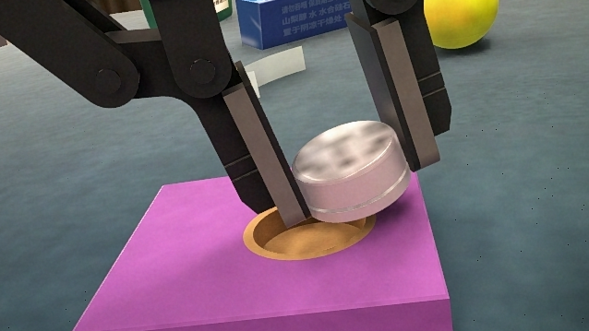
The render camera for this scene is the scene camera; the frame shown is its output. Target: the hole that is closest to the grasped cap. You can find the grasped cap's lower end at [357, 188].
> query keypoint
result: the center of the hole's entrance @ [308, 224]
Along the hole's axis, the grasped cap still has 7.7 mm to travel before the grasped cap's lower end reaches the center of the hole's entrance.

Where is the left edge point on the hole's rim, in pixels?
[252, 233]
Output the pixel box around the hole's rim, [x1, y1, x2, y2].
[253, 198, 365, 254]
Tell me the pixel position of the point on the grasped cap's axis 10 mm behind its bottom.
[344, 155]
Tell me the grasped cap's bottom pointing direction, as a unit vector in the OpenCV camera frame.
[0.36, 0.81, 0.46]
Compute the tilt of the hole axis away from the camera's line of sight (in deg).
63.0°
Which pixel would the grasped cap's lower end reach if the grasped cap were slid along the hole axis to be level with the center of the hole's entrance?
[361, 215]
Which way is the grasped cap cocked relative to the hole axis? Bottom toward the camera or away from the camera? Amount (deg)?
Away, 6.6°
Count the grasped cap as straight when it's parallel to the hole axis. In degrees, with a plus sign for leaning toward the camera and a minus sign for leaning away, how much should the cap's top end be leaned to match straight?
-6.6°
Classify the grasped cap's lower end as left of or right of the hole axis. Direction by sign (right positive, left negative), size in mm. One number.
+13.6
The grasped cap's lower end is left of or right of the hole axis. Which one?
Right
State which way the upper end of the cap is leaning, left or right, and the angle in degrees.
Left, 11.2 degrees
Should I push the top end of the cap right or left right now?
Right
